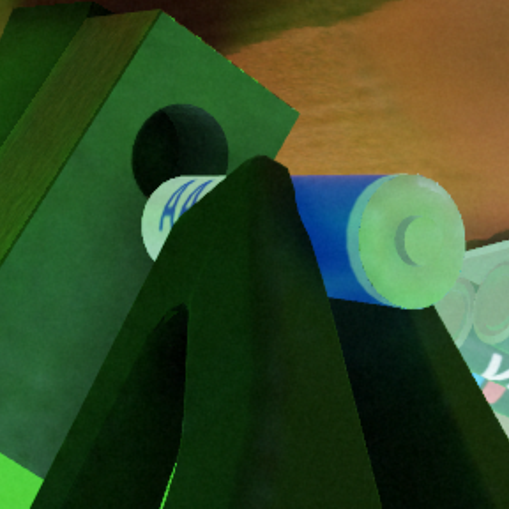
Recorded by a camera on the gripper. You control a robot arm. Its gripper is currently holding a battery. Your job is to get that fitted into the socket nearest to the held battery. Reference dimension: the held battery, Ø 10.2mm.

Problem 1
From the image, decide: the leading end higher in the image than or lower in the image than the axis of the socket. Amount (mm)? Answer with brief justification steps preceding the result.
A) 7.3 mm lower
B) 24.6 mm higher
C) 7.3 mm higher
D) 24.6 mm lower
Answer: Leading end at (183, 224), socket at (180, 157)
Gap along the axis ≈ 13.8 mm
Pushed straight in, it lands at (139, 212)
Its miss has a component of 62.8 px toward the bottom of the picture
Scale that way ≈ 8.6 px/mm
Offset = 62.8 / 8.6 = 7.3 mm
Answer: A
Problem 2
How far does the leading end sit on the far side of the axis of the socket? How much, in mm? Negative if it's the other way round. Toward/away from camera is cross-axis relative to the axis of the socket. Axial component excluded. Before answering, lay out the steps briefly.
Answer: Leading end at (183, 224), socket at (180, 157)
Gap along the axis ≈ 13.8 mm
Pushed straight in, it lands at (139, 212)
Its miss has a component of 27.9 px nearer to the camera
Scale that way ≈ 7.69 px/mm
Offset = 27.9 / 7.69 = 3.6 mm
Answer: -3.6
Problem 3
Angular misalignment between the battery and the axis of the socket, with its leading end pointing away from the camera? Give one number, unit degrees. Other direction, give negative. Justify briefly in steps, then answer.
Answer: If it were straight, the battery would be seen about 23° from end-on
It's seen about 25° from end-on
Its rear end leans 25 - 23 = 2° further from the camera, so its leading end points nearer to the camera
Answer: -2
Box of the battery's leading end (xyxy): [139, 176, 224, 274]
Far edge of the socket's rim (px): (227, 168)
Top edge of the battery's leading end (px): (191, 177)
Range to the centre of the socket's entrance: 16.0 cm
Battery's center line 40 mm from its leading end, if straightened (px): (366, 279)
